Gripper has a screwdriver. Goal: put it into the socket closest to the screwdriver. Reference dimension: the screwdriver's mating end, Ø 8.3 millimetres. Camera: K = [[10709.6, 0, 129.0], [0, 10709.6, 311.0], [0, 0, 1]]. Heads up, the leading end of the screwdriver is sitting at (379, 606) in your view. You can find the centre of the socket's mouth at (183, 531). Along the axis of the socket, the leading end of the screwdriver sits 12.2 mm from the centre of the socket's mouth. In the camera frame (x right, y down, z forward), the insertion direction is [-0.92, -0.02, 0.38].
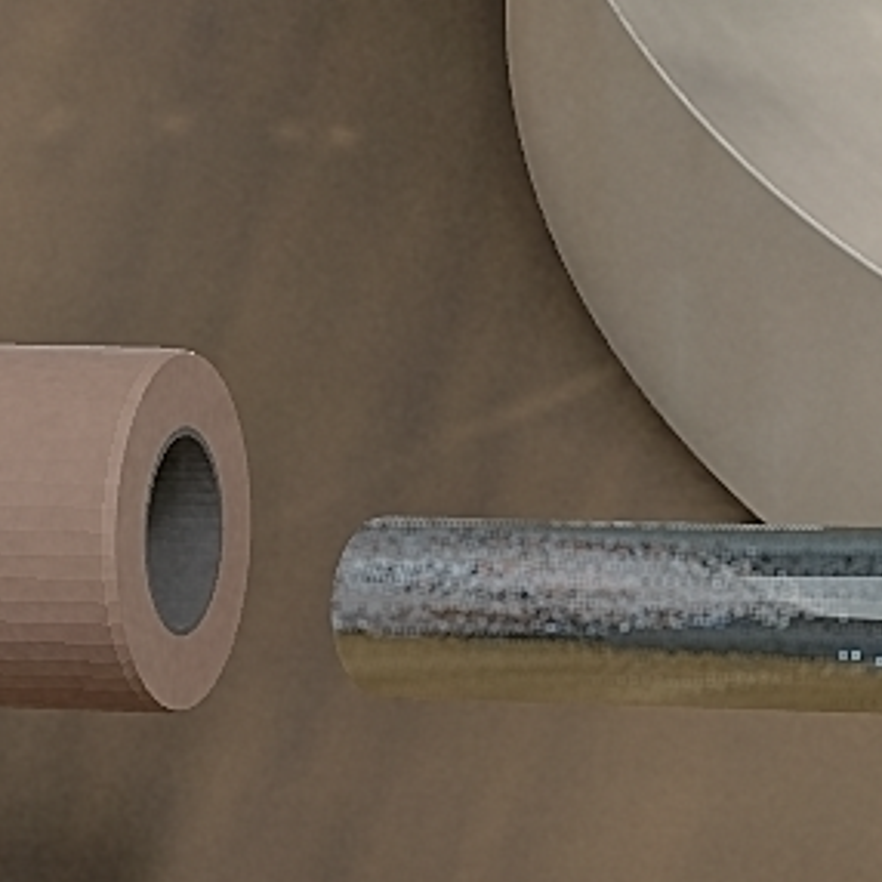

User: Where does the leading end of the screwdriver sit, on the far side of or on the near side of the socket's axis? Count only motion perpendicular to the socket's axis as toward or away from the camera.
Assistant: Near side
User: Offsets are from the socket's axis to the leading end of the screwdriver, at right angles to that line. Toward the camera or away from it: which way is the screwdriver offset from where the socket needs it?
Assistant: Toward
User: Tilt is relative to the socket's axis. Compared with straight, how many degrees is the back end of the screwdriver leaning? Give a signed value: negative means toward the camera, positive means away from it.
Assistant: -13°
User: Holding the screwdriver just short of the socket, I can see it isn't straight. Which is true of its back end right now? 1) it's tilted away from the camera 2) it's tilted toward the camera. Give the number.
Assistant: 2
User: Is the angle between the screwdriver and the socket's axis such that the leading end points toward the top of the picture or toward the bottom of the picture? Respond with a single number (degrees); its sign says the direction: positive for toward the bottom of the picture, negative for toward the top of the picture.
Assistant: 0
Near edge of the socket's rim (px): (147, 529)
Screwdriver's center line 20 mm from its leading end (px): (748, 616)
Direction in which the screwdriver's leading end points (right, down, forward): [-0.81, 0.00, 0.58]
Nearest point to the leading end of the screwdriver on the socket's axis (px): (426, 538)
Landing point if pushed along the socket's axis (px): (135, 599)
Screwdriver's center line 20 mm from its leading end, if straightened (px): (791, 619)
